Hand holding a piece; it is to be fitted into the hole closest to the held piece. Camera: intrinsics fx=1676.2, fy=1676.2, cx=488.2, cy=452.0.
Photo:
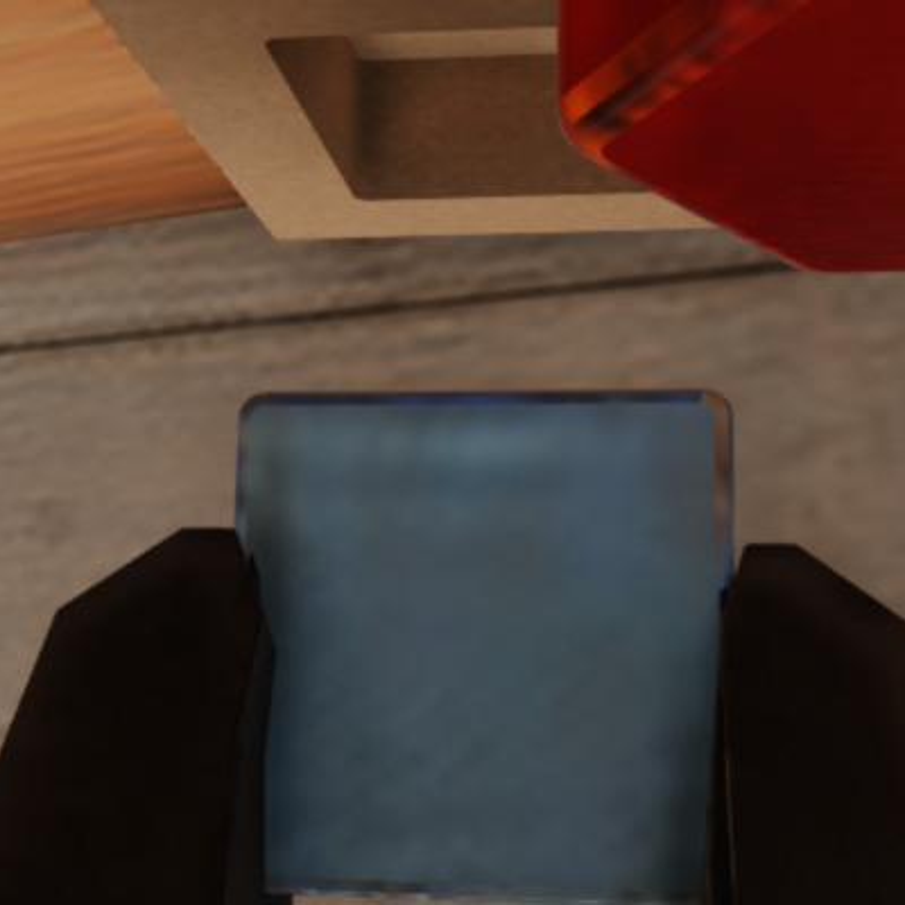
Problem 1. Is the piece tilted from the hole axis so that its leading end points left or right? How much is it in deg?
right, 1°
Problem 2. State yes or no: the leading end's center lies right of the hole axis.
no
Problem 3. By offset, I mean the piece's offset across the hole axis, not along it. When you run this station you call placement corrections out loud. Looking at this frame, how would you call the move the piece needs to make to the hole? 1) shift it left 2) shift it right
2
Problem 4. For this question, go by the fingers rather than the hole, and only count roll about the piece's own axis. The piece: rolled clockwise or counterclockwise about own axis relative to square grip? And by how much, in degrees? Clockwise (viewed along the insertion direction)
counterclockwise, 6°
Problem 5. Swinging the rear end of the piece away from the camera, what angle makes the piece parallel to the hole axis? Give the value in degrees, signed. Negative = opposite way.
-1
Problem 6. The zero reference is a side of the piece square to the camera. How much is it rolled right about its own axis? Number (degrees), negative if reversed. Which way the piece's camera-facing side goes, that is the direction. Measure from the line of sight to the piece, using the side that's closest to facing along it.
-8
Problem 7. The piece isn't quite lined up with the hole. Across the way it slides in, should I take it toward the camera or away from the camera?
away
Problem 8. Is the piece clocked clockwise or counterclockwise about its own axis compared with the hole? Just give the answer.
counterclockwise
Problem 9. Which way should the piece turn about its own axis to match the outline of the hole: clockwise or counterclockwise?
clockwise
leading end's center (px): (511,428)
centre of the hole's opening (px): (537,122)
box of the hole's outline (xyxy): [260, 17, 779, 201]
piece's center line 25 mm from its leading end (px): (504,807)
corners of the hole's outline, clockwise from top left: (260,38), (779,17), (755,189), (356,201)
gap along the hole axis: 26 mm
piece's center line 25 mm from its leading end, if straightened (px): (509,807)
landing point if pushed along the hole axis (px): (513,58)
